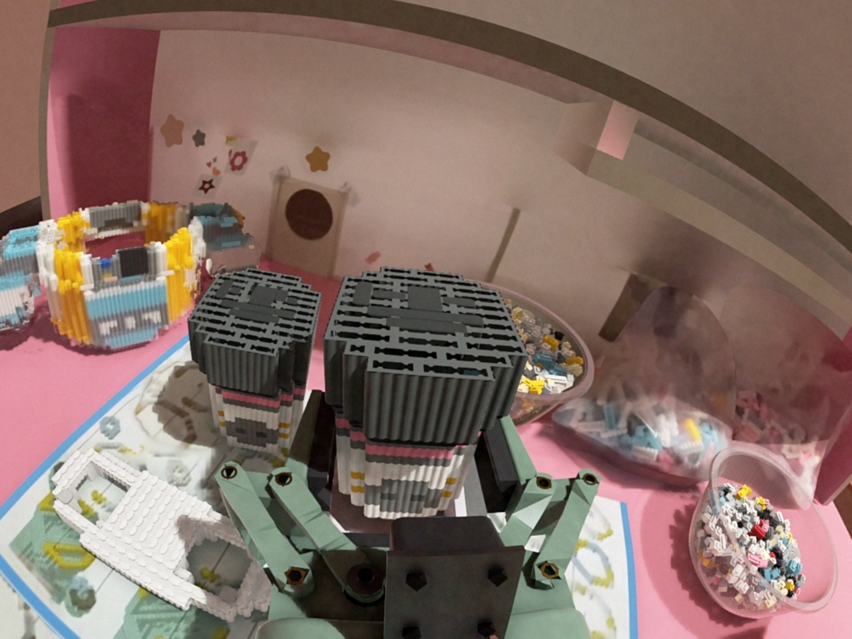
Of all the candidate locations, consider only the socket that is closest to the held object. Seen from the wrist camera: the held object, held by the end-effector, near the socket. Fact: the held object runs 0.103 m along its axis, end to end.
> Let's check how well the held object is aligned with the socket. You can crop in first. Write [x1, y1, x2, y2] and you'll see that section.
[230, 250, 580, 600]
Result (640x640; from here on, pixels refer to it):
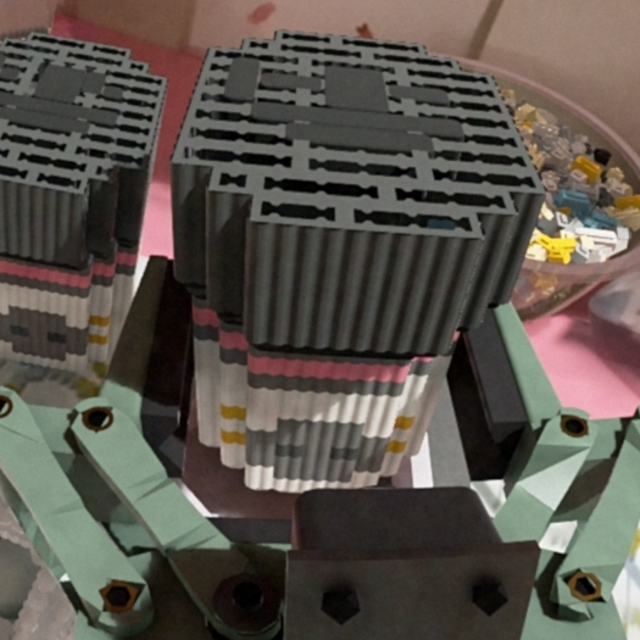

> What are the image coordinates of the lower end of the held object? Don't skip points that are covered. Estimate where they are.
(309, 419)

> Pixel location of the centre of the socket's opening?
(301, 456)

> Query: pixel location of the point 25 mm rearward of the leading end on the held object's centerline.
(317, 360)

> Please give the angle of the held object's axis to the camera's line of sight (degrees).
39

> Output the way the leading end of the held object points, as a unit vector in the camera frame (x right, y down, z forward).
[-0.13, 0.88, 0.47]

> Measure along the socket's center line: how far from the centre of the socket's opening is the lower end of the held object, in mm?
7 mm

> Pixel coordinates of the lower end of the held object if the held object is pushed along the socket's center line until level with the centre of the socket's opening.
(304, 432)

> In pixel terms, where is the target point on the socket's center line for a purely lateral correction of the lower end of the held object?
(306, 444)

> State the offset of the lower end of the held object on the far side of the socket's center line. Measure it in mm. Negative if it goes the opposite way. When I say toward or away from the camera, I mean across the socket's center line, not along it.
+8

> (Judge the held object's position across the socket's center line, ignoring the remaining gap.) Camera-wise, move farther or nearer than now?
Nearer

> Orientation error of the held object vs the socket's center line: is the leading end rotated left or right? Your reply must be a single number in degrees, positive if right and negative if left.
+9

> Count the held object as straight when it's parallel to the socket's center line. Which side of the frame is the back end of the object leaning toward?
Left

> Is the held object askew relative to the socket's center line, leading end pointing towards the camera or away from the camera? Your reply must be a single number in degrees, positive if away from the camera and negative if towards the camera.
-1
